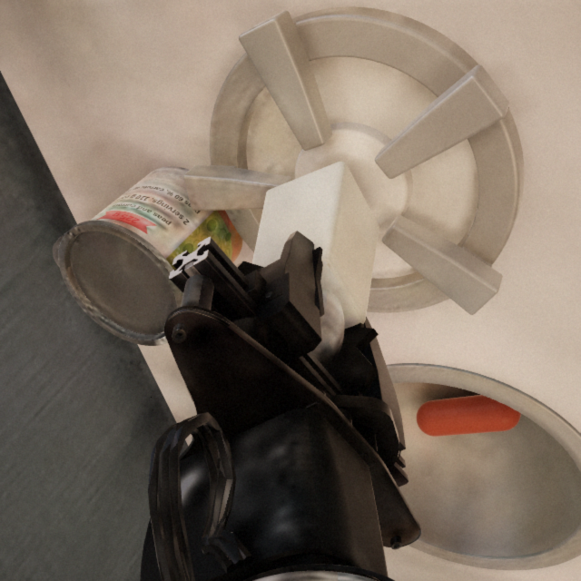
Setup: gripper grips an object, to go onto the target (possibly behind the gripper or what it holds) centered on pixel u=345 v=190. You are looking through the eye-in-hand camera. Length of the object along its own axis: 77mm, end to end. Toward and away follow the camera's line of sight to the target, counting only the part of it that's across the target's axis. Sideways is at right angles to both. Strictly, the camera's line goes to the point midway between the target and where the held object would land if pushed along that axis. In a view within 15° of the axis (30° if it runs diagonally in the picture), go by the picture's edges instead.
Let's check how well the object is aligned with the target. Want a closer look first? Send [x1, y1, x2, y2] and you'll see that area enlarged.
[240, 90, 430, 280]
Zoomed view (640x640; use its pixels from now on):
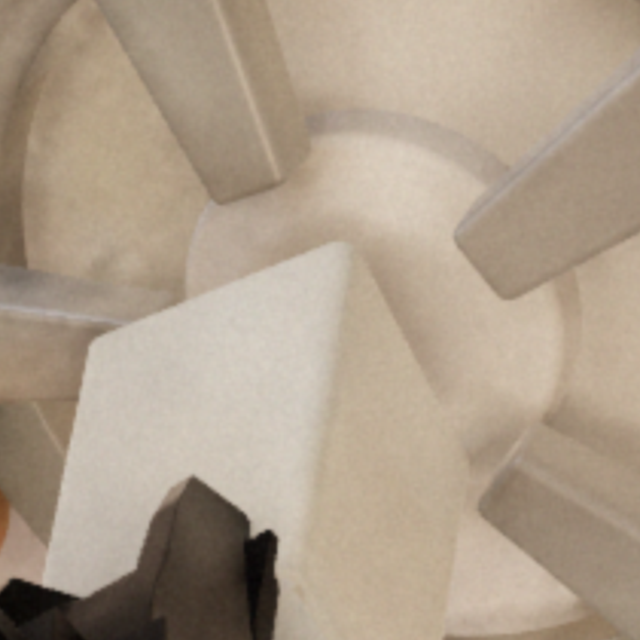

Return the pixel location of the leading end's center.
(280, 406)

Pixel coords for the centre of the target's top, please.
(356, 340)

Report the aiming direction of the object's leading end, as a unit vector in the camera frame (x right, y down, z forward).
[0.14, -0.65, 0.75]

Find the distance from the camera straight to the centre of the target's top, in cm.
25.7 cm

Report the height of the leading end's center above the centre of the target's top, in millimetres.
18.7 mm

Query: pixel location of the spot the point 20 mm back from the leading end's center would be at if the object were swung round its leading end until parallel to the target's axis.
(213, 497)

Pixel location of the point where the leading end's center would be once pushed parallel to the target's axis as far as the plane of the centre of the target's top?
(336, 331)

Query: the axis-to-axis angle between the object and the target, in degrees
16 degrees
